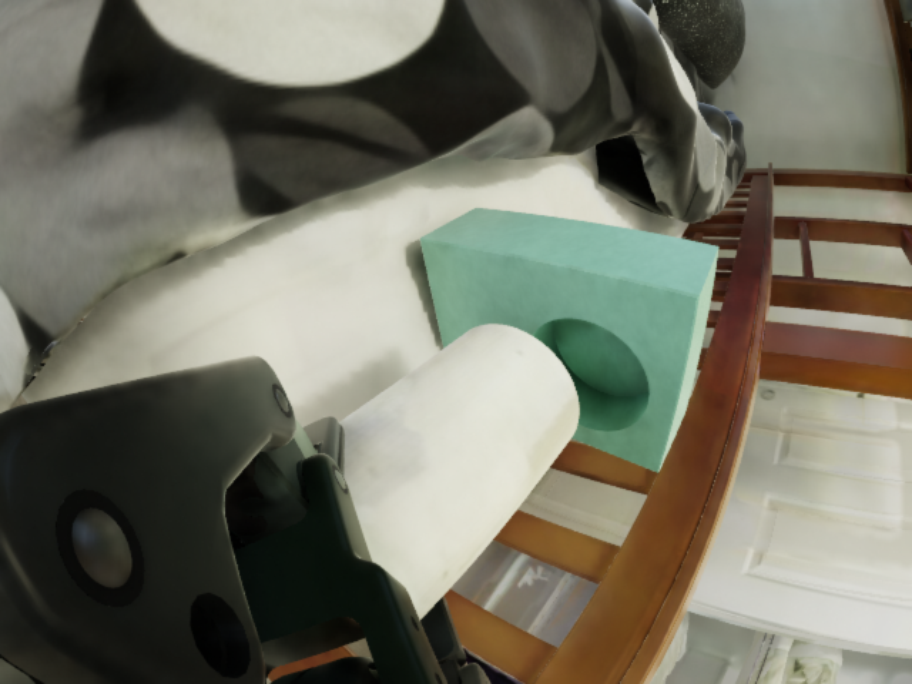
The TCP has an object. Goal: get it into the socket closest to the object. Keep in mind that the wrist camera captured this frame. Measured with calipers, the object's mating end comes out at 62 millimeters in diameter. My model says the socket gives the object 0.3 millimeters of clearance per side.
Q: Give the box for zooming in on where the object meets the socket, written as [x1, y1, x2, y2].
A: [320, 190, 740, 610]
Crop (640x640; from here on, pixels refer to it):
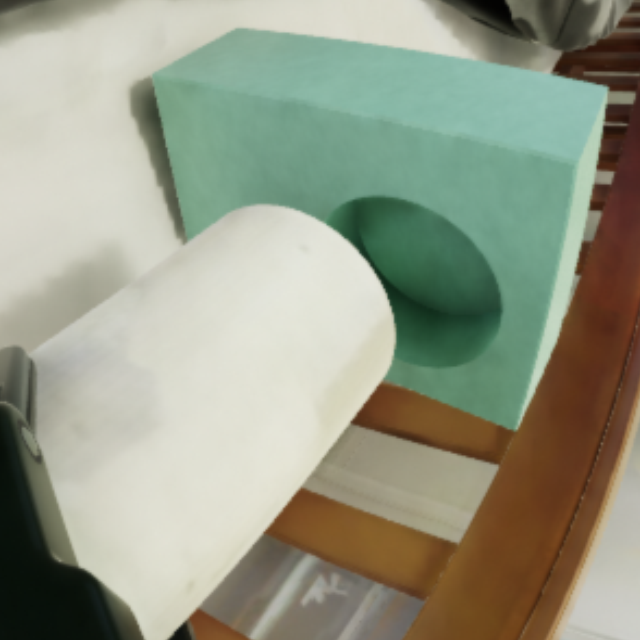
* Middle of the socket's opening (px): (403, 288)
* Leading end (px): (292, 309)
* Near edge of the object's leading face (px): (345, 237)
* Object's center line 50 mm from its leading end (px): (171, 422)
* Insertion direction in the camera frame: [0.63, -0.53, 0.57]
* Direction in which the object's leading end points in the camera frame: [0.61, -0.43, 0.66]
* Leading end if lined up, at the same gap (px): (351, 356)
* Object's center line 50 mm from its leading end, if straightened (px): (170, 436)
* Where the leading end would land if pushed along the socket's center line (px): (349, 246)
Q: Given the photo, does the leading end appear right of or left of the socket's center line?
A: Left
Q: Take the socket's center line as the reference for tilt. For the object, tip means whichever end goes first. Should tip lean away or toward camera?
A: toward
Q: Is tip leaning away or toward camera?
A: away
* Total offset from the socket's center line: 20.7 mm
